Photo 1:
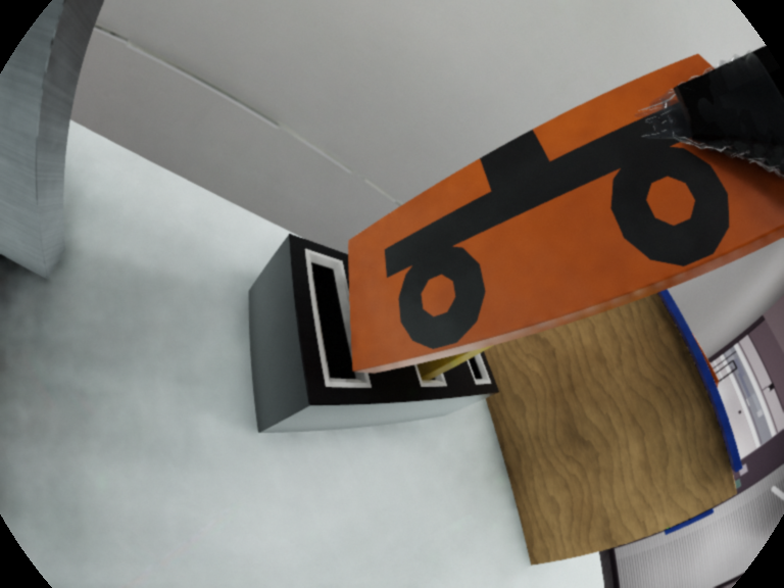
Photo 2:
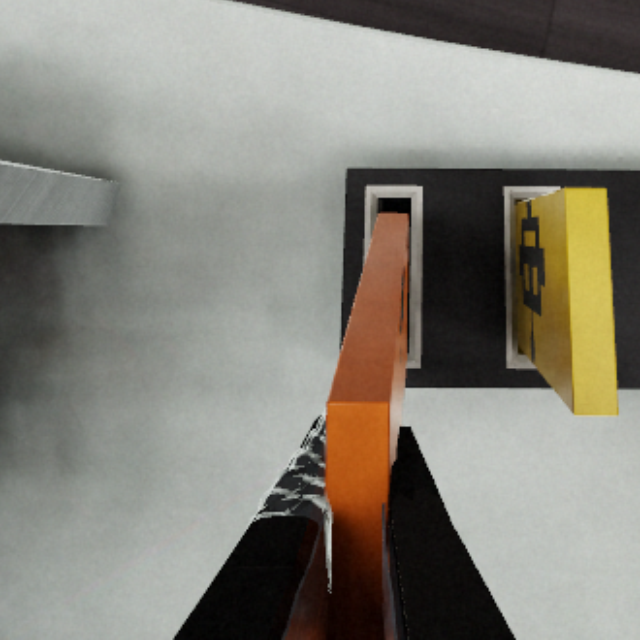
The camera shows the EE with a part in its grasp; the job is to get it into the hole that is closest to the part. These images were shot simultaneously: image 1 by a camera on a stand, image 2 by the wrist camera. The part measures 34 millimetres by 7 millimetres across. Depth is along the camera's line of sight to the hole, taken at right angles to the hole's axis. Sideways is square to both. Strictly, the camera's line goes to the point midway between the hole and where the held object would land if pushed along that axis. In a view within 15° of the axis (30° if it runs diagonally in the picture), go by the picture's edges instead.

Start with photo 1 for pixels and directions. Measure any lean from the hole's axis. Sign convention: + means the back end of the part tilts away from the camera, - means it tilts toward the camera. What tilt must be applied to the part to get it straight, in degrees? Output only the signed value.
+9

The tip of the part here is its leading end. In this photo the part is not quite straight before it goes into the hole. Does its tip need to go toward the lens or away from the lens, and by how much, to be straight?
Toward the lens, 9°

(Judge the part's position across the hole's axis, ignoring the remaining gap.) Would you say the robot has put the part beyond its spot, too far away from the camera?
No

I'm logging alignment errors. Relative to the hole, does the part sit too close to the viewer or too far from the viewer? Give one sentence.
It sits too close to the viewer.

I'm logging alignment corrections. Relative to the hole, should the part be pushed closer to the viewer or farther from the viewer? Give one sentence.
It should be pushed farther from the viewer.

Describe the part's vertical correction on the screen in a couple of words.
Move it up

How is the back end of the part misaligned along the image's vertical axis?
Tilted down

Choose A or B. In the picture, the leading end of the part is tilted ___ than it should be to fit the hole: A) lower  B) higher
B
